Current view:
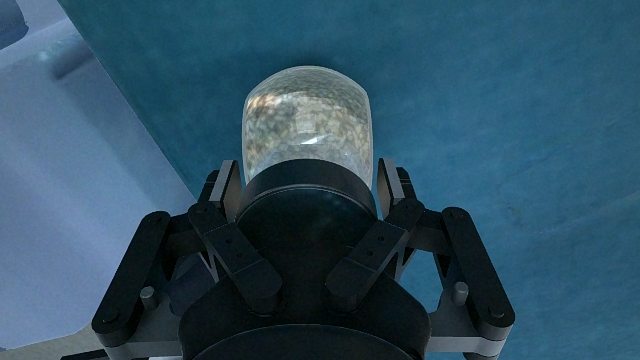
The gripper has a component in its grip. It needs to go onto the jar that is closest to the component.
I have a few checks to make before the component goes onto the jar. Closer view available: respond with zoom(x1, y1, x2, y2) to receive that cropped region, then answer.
zoom(170, 90, 430, 350)
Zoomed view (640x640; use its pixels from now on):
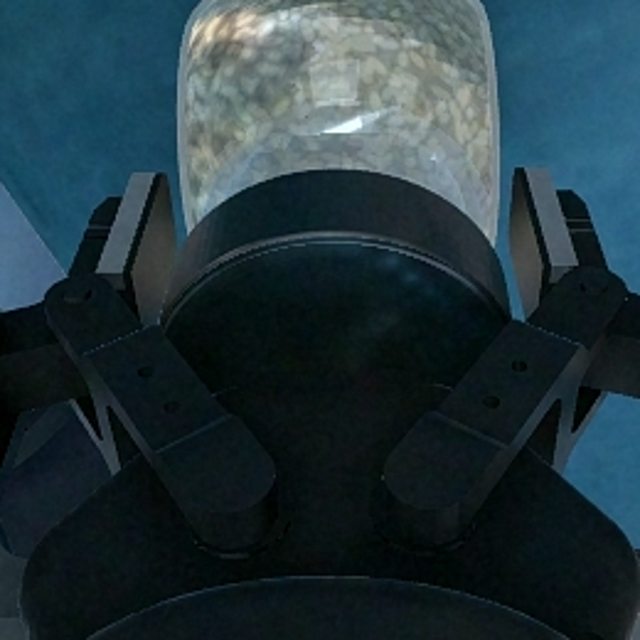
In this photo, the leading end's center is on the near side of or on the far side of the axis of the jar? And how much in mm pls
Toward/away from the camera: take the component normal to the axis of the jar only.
Near side, 2.6 mm
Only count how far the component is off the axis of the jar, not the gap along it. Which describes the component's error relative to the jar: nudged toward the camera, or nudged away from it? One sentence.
It's nudged toward the camera.
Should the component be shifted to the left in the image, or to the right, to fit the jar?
It should be shifted to the right.
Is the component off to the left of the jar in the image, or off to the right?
It's off to the left.
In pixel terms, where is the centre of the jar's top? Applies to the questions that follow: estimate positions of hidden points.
(343, 290)
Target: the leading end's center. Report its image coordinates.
(338, 308)
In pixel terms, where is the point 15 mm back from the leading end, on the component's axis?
(336, 362)
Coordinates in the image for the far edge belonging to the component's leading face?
(337, 424)
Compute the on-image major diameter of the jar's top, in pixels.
298 px
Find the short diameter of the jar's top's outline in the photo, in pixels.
227 px
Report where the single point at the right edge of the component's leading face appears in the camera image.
(506, 310)
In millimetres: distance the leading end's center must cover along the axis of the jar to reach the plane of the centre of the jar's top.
8.4 mm
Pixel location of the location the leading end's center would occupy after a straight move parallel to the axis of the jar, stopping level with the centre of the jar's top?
(338, 280)
